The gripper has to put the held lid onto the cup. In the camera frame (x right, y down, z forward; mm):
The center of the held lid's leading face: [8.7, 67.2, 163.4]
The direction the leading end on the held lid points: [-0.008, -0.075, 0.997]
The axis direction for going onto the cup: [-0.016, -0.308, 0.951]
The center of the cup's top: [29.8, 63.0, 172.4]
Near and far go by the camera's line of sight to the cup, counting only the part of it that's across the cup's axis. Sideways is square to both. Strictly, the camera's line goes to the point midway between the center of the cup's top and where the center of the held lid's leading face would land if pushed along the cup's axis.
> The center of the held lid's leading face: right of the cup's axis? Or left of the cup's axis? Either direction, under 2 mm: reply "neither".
Left
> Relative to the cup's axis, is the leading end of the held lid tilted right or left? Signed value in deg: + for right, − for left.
-2
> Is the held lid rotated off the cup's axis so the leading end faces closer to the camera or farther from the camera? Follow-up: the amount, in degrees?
14° farther
